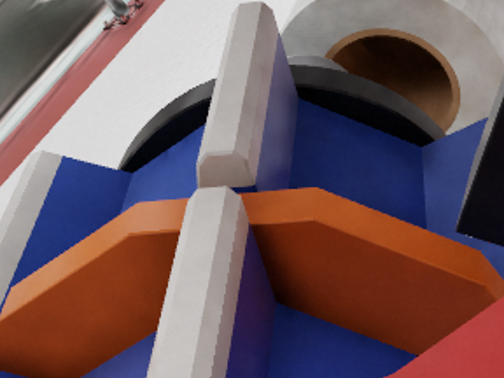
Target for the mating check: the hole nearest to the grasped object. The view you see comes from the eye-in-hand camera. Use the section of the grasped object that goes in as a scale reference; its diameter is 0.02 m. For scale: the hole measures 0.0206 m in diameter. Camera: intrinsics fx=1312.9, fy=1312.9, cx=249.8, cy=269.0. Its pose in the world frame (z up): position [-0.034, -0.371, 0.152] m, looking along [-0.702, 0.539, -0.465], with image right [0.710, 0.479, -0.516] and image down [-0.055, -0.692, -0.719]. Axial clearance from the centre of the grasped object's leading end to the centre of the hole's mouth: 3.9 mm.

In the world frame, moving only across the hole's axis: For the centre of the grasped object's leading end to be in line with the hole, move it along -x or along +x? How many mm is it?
+x, 11.0 mm
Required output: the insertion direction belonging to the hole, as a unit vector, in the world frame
[-0.27, 0.96, 0.00]
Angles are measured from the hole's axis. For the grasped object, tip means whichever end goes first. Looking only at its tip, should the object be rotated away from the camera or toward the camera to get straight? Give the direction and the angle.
Toward the camera, 12°
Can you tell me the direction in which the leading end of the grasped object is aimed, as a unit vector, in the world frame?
[-0.50, 0.87, -0.03]
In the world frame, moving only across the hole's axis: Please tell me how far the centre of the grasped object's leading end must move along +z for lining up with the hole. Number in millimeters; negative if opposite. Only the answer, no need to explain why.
-5.0
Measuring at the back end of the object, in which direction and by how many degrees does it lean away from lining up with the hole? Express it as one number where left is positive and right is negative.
-8°
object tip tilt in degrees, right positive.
-8
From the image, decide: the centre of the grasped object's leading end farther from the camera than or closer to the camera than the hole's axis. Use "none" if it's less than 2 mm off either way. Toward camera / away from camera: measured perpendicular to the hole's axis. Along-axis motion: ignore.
Farther
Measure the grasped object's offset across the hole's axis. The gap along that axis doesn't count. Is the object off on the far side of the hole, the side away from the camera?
Yes
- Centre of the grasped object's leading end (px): (306, 103)
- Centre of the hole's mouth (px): (387, 91)
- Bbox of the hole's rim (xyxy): [324, 35, 452, 145]
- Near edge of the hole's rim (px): (409, 40)
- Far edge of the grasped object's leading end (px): (289, 151)
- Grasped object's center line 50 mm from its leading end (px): (288, 277)
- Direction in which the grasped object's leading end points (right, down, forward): [0.08, -0.55, 0.83]
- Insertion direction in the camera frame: [0.27, -0.65, 0.71]
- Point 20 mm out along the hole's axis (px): (360, 167)
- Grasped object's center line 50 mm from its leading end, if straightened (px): (214, 316)
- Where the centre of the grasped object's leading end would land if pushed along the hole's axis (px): (311, 89)
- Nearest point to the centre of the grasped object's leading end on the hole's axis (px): (382, 105)
